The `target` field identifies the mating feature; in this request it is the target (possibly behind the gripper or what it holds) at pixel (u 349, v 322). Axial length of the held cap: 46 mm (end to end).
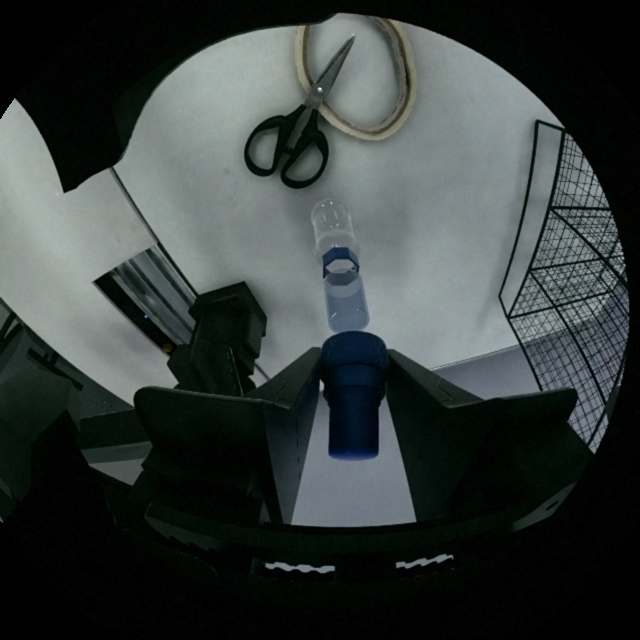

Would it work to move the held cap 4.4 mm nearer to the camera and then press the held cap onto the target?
No. That move goes the wrong way. Tilt the held cap's back end 6° to the right, pivoting on its leading end. Shift the held cap 4.4 mm further from the camera. Then push it straight on.
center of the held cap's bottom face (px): x=353, y=350
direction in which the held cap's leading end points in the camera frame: [0.07, -0.76, 0.65]
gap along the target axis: 19.3 mm
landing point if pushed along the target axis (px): x=348, y=316
